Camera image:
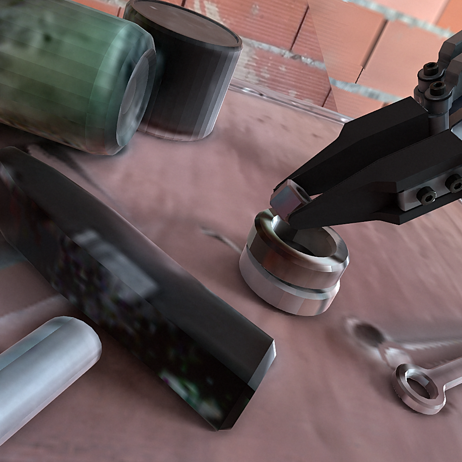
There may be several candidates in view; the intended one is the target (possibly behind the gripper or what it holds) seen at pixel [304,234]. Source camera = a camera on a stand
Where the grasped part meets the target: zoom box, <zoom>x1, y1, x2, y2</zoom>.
<zoom>170, 120, 370, 320</zoom>
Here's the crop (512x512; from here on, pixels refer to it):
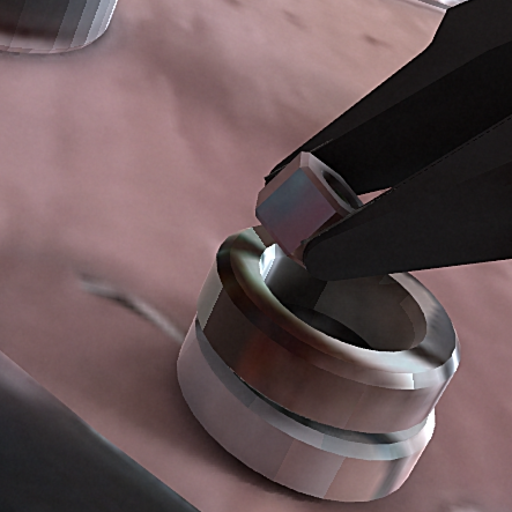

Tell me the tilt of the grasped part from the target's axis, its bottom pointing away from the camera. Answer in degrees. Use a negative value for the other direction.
-12.2

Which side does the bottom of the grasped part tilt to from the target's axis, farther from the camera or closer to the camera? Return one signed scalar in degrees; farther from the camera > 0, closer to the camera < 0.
-12.2

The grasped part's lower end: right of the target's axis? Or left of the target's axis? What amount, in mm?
10 mm left

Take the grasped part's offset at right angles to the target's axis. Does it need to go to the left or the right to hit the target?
right

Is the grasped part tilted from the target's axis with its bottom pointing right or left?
left

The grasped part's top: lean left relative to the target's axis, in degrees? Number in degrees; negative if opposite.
-20.5

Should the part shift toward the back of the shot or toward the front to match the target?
Toward the back
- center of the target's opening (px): (343, 293)
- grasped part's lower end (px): (288, 238)
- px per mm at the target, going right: 7.0
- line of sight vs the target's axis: 62.0°
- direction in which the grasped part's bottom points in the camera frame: [-0.68, 0.65, 0.34]
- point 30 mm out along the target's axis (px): (436, 115)
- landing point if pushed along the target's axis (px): (270, 275)
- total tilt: 23.7°
